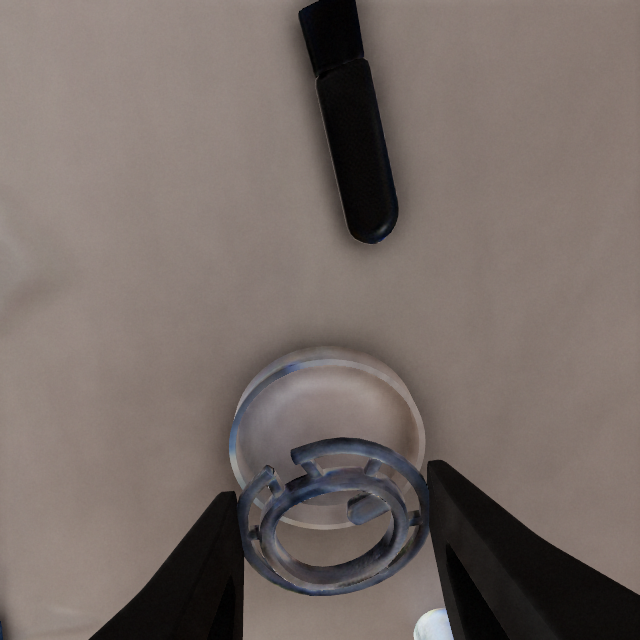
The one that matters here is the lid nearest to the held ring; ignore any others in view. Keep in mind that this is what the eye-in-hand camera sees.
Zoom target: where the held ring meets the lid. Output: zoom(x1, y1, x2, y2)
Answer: zoom(80, 250, 470, 640)
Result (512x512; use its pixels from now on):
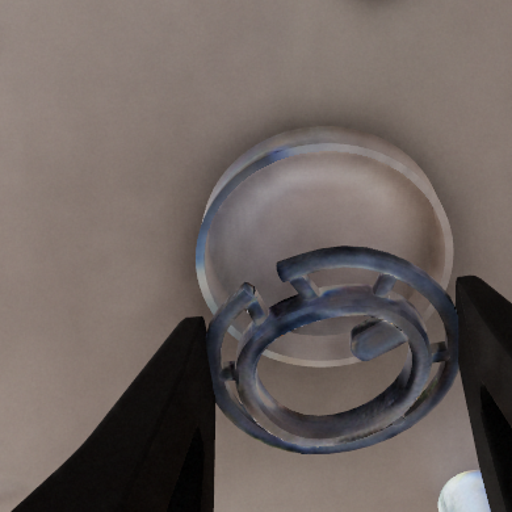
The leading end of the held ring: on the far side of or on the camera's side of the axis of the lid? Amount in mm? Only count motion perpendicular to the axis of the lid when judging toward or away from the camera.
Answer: 2 mm to the camera's side
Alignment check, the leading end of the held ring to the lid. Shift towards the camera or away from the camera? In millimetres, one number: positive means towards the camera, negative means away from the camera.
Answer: -2
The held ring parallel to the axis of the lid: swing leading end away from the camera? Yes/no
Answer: yes
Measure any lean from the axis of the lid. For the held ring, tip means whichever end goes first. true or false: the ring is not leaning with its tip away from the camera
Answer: true
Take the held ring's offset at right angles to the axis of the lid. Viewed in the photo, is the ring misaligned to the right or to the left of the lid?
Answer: Left
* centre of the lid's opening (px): [325, 261]
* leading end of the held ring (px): [328, 350]
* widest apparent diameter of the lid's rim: 242 px
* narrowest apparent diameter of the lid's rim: 208 px
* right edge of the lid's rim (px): [446, 250]
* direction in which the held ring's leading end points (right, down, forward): [-0.05, -0.44, 0.90]
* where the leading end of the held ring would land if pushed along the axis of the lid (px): [320, 253]
